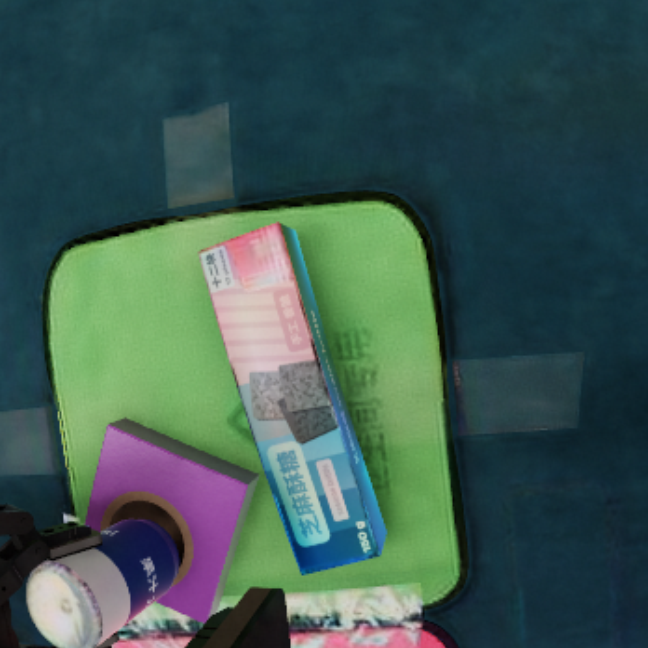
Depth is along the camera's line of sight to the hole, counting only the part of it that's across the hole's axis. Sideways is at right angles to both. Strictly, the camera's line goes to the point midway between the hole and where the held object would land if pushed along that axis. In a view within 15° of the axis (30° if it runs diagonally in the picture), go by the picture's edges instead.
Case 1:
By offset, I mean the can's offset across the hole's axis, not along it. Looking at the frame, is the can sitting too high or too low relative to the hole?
Too low

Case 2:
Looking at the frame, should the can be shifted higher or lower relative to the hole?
Higher

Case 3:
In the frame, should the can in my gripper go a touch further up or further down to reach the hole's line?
up

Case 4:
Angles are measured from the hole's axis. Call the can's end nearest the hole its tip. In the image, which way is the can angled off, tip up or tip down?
Tip down

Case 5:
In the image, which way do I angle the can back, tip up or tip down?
Tip up

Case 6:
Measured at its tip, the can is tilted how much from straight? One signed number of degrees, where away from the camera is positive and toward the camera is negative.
-6.1°

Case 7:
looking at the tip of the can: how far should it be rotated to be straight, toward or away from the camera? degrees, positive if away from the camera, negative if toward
+6.1°
